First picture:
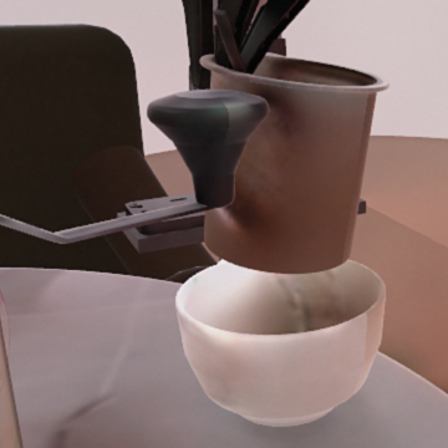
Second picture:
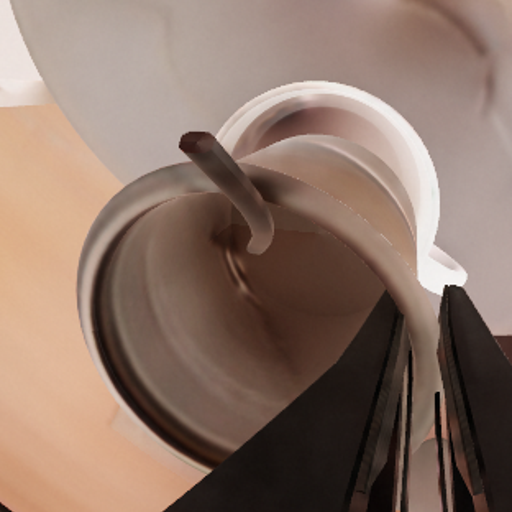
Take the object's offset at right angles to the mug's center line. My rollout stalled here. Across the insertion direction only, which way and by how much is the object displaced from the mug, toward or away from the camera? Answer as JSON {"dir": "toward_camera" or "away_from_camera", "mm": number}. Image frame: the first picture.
{"dir": "away_from_camera", "mm": 4.2}

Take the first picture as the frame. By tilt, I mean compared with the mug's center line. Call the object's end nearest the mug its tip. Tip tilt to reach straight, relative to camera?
2° toward the camera.

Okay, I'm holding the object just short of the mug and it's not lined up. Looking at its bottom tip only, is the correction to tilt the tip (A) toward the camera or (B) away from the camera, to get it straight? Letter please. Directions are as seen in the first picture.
A

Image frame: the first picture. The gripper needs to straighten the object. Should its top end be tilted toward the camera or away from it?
away

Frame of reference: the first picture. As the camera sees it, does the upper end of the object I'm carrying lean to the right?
Yes
